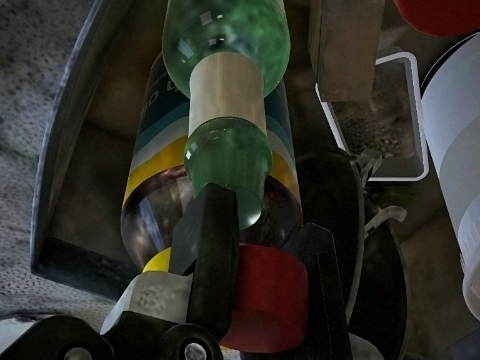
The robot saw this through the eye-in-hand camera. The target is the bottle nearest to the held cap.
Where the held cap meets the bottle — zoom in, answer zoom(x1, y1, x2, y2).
zoom(90, 100, 350, 360)
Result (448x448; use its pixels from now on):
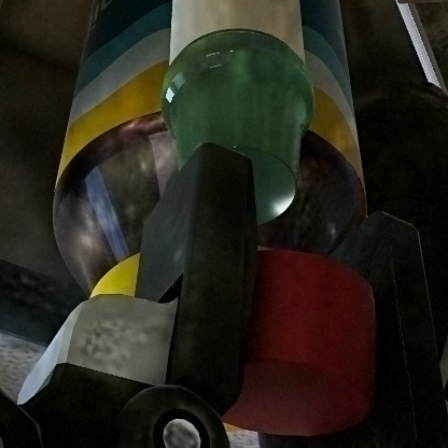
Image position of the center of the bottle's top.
[239, 189]
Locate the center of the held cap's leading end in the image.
[287, 294]
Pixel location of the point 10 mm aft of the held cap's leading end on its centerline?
[280, 365]
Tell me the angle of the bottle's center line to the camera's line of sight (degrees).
46°
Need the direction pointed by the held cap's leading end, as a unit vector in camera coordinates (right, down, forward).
[0.11, -0.78, 0.61]
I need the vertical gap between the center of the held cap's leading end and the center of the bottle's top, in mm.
21.6 mm
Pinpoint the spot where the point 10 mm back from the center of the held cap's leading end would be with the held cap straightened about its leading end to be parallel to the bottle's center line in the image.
[290, 360]
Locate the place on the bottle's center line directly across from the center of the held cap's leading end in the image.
[240, 306]
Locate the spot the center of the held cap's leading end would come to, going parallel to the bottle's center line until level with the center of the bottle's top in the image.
[280, 177]
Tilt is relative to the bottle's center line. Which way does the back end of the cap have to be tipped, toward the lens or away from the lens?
Toward the lens
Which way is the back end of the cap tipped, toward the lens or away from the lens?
Away from the lens
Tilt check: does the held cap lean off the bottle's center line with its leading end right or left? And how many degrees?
Right, 8°
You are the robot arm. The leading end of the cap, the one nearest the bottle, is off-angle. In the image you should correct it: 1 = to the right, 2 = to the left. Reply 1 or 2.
2
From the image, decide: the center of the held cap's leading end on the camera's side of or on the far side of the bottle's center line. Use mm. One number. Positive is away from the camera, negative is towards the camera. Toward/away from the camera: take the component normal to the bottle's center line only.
-2.2
